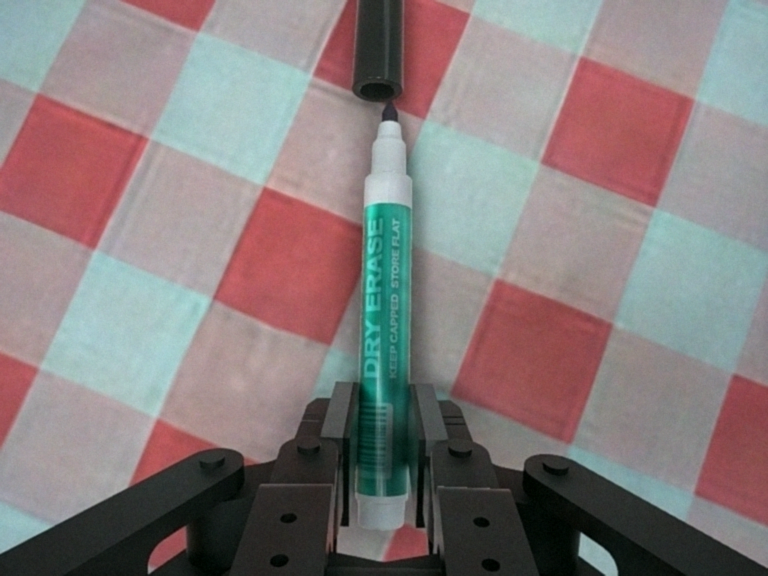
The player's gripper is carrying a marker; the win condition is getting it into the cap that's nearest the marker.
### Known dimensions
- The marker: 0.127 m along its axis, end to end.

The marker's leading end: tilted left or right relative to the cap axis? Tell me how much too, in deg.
1 deg left
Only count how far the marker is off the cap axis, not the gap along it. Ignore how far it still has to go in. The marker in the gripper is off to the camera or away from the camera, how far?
Away from the camera, 1.5 mm.
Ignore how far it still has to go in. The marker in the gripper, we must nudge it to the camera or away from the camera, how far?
To the camera, 1.5 mm.
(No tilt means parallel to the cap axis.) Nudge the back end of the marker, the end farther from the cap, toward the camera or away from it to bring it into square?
Away from it
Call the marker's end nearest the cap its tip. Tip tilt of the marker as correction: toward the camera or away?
As correction, the tip should be tilted 4° toward the camera.
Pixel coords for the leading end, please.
(390, 101)
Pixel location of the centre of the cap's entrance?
(377, 91)
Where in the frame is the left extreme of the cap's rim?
(359, 90)
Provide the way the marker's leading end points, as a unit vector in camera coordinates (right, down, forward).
[0.02, -0.99, 0.17]
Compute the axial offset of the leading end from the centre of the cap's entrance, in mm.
2.6
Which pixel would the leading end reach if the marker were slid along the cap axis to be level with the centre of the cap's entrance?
(390, 94)
